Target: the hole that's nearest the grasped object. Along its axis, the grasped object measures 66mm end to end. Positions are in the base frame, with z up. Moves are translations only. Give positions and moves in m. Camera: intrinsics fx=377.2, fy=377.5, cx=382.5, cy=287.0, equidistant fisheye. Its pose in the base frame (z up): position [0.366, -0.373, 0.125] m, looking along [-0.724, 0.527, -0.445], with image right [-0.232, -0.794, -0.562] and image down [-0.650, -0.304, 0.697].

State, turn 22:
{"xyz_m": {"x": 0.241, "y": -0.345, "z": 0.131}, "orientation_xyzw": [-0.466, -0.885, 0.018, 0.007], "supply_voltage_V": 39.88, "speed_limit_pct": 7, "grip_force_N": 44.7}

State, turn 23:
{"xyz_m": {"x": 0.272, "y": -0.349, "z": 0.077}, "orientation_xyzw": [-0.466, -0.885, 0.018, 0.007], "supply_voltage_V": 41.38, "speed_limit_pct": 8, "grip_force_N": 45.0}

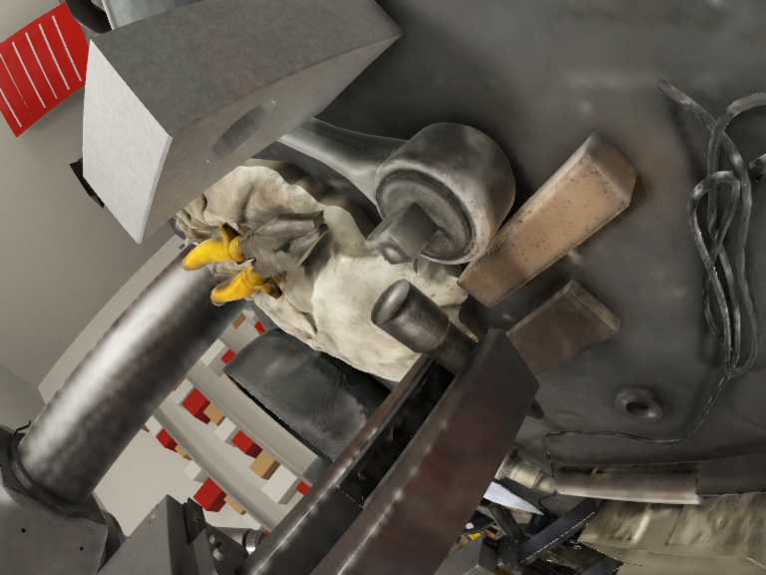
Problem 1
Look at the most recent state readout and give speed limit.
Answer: 8%

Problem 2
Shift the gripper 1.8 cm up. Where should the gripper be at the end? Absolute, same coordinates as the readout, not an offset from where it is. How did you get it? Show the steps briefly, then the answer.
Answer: Now at {"x": 0.272, "y": -0.349, "z": 0.077}
Move by {"x": 0.000, "y": 0.000, "z": 0.018}
x: 0.272 + 0.000 = 0.272
y: -0.349 + 0.000 = -0.349
z: 0.077 + 0.018 = 0.095
Final answer: {"x": 0.272, "y": -0.349, "z": 0.095}
